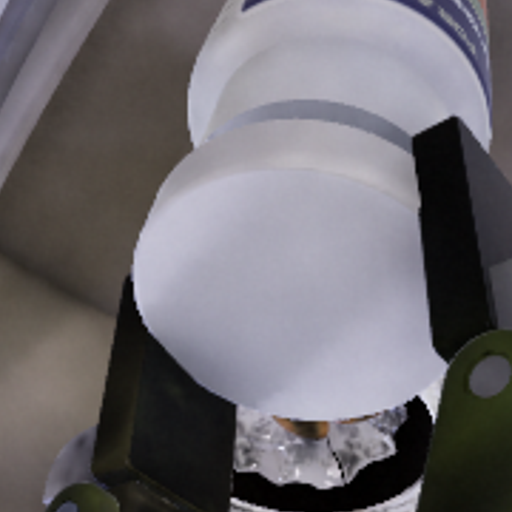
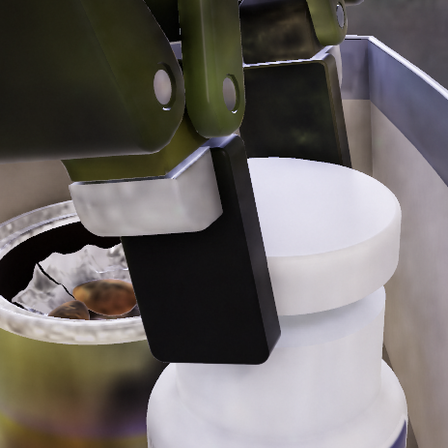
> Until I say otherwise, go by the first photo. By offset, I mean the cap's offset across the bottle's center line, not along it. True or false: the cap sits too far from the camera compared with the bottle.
True
